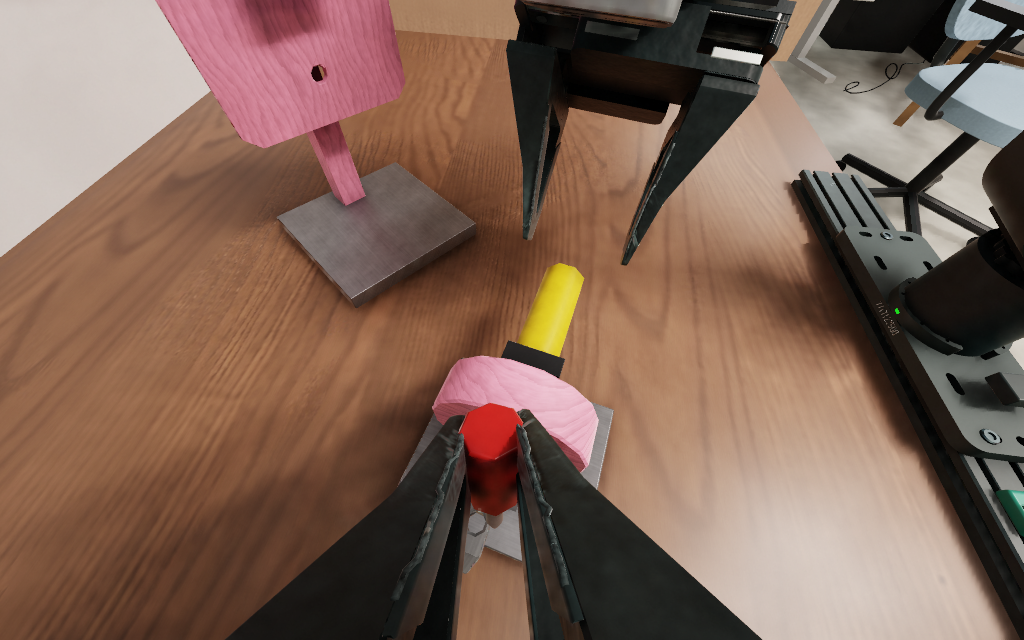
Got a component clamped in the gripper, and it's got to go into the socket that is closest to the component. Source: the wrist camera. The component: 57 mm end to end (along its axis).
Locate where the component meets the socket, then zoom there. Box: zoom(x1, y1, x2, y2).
zoom(440, 480, 540, 580)
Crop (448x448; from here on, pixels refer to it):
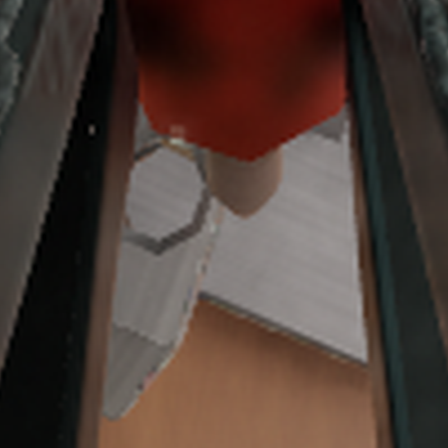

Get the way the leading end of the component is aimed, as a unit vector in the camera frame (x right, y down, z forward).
[-0.02, 0.76, 0.65]

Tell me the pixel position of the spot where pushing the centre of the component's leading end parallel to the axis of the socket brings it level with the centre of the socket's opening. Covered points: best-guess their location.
[246, 216]

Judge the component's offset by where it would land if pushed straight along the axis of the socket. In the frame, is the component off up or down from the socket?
down

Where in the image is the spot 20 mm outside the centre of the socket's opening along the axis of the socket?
[143, 162]

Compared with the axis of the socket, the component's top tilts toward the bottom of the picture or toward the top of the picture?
up

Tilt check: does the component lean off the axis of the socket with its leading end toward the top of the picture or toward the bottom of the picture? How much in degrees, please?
down, 16 deg

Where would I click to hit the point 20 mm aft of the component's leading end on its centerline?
[242, 83]
